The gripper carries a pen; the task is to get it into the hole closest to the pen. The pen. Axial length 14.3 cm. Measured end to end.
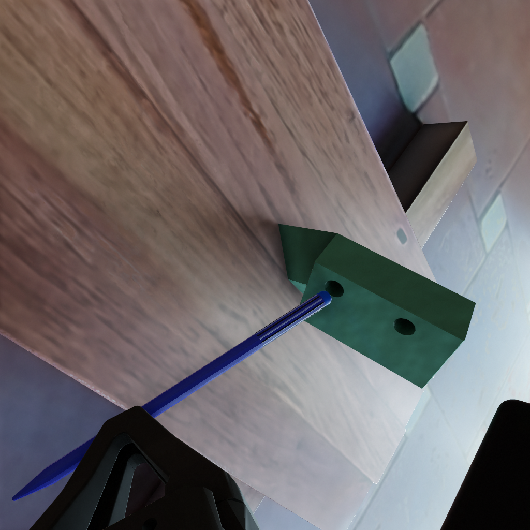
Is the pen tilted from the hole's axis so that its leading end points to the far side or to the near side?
near side

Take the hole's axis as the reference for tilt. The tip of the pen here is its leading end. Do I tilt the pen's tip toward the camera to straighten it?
No.

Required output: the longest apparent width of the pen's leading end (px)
15 px

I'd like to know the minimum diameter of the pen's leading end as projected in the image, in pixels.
5 px

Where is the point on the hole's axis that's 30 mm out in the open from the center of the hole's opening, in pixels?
(304, 332)

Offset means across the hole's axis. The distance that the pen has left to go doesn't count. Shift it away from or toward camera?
Toward

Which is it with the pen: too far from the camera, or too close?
Too far from the camera, 2.2 mm.

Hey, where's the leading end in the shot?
(328, 295)

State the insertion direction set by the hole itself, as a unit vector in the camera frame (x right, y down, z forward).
[0.51, -0.54, 0.67]

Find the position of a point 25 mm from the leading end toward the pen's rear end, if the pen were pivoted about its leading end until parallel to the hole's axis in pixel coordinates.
(303, 332)

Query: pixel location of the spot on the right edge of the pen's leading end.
(332, 301)

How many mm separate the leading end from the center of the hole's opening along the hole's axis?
3.4 mm

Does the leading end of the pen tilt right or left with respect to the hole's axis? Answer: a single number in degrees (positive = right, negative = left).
21

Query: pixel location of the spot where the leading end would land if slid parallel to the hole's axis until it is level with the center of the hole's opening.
(331, 291)

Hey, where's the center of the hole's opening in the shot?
(334, 288)
